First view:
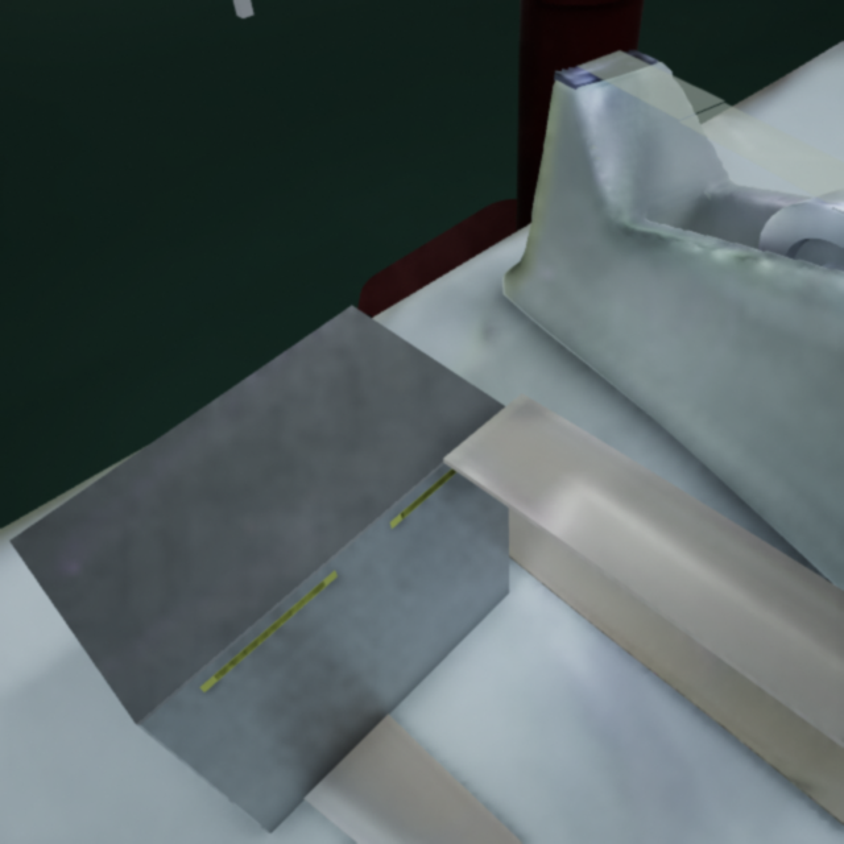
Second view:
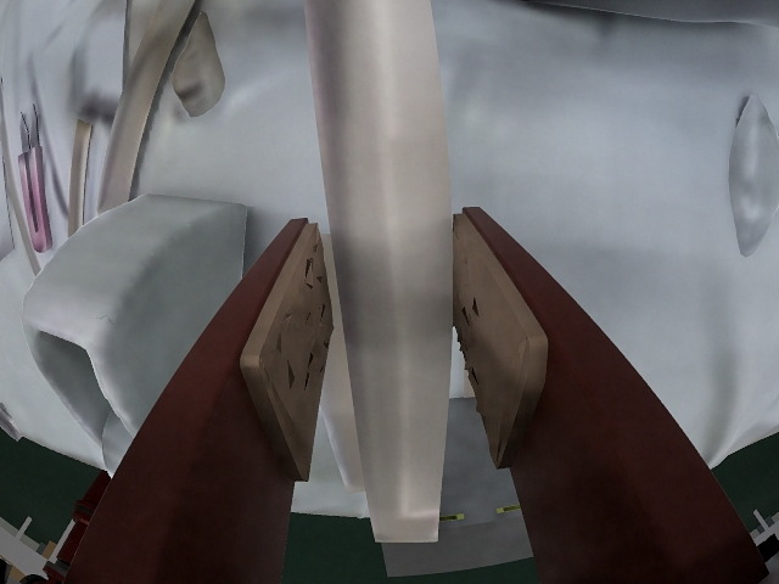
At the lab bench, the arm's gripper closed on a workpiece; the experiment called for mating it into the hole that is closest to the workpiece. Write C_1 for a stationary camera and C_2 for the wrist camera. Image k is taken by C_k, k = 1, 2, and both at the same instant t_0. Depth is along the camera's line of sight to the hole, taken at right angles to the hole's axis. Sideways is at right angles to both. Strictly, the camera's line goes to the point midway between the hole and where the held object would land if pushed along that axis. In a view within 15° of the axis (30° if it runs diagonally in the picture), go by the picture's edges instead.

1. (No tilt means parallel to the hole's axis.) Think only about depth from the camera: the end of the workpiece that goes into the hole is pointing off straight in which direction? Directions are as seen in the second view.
Away from the camera
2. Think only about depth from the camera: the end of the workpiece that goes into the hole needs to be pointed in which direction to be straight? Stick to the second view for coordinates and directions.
Toward the camera
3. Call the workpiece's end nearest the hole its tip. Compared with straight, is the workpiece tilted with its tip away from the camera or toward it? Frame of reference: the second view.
It's tilted with its tip away from the camera.
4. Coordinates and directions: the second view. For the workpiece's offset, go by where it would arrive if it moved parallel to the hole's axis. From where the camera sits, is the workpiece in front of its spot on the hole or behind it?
in front
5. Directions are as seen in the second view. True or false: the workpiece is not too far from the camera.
True
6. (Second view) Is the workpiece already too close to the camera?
Yes
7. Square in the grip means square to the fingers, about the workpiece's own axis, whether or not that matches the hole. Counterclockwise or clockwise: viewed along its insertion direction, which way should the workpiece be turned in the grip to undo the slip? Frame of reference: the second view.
It should be turned counterclockwise in the grip.
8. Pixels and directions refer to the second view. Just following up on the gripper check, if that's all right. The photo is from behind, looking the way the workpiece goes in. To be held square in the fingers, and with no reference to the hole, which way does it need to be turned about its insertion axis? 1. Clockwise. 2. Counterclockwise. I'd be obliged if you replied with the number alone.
2
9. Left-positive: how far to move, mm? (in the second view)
-9 mm
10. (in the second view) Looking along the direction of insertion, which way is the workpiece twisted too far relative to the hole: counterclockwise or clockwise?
clockwise
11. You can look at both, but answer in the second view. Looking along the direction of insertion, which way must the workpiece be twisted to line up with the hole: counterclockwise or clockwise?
counterclockwise
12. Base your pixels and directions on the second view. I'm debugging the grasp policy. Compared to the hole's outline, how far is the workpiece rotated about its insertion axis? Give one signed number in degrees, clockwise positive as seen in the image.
6°
